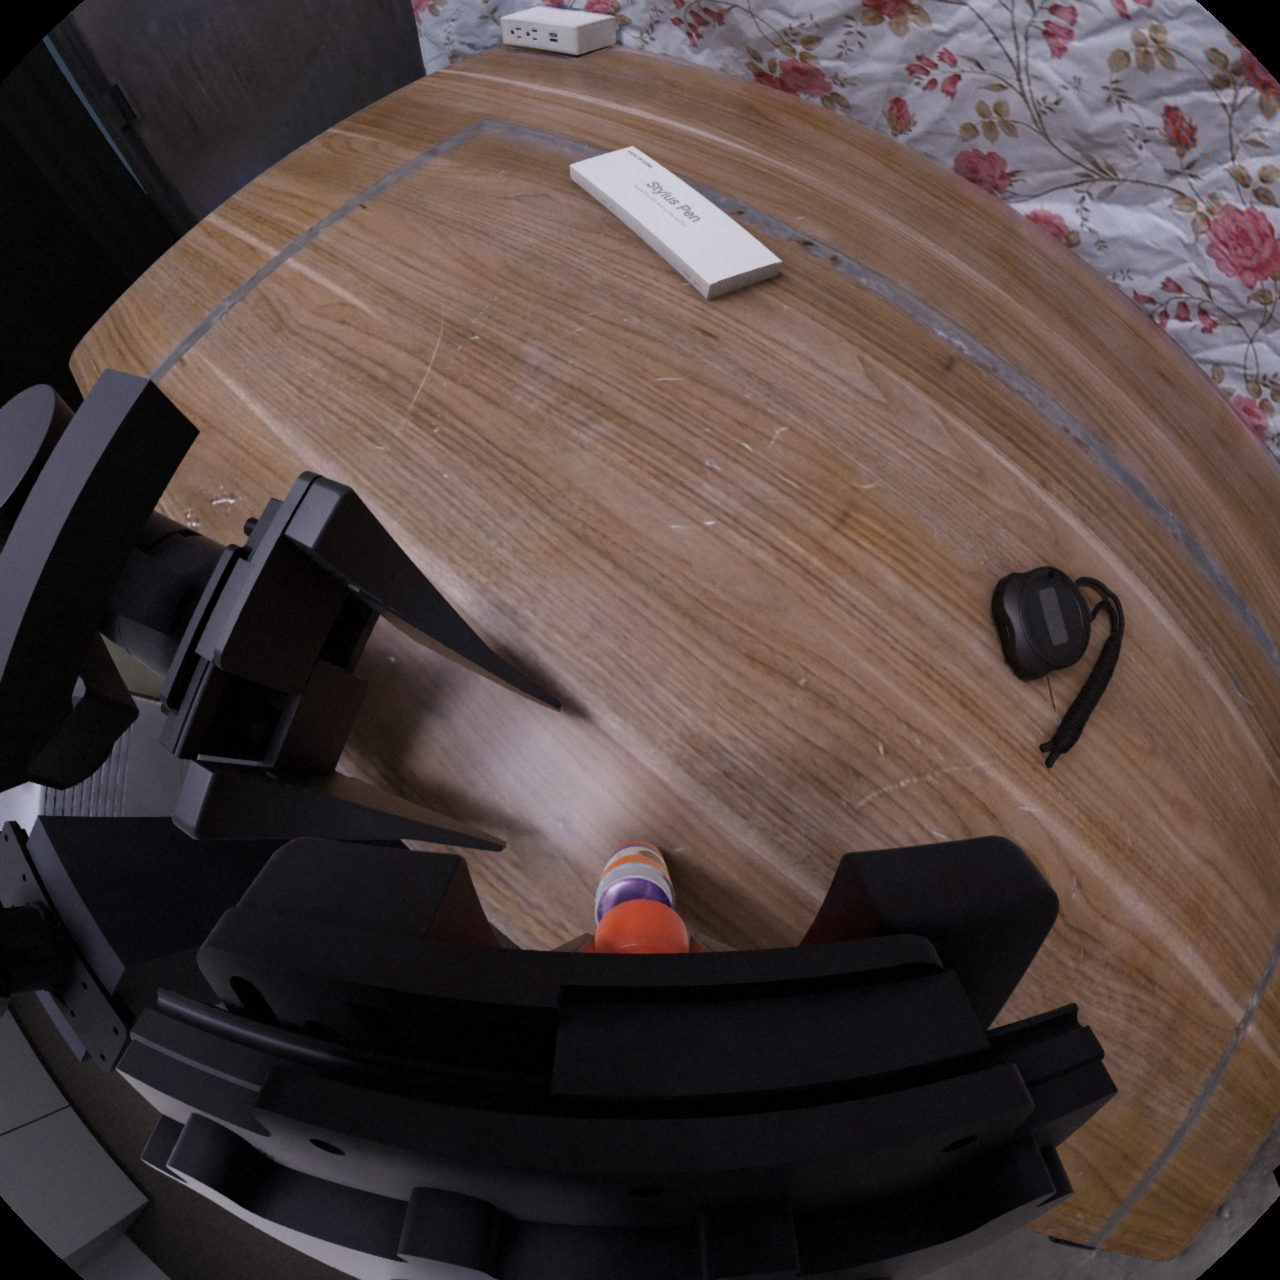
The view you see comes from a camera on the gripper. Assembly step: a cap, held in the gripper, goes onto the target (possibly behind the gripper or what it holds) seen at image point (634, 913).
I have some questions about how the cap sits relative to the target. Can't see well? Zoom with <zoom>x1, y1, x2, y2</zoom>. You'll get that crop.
<zoom>520, 860, 720, 1060</zoom>
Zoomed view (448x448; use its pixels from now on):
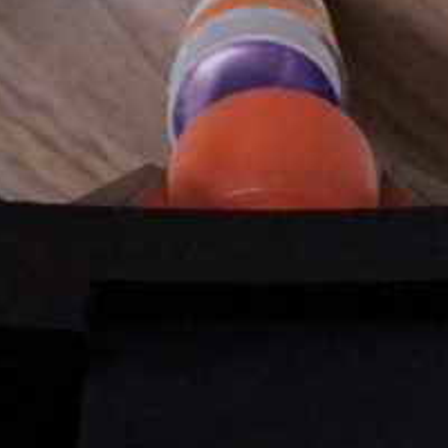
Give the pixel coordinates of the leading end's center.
[271, 176]
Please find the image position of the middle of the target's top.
[257, 120]
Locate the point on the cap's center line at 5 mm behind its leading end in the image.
[272, 194]
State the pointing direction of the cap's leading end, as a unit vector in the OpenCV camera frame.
[-0.01, 0.00, 1.00]
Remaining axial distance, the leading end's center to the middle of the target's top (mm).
Unclear when looking along the axis: about 0 to 18 mm. A look from the side would help.
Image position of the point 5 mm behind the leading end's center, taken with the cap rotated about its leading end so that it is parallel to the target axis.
[272, 186]
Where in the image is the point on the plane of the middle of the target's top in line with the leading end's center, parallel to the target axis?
[271, 167]
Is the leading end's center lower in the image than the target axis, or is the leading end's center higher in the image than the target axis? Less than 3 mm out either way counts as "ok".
lower
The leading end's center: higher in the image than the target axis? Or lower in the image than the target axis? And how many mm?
lower, 7 mm
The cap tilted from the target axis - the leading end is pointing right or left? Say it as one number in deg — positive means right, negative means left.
0
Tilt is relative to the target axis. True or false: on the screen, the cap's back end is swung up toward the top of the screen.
False
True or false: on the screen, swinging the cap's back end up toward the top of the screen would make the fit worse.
False
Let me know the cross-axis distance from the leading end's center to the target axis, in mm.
7 mm
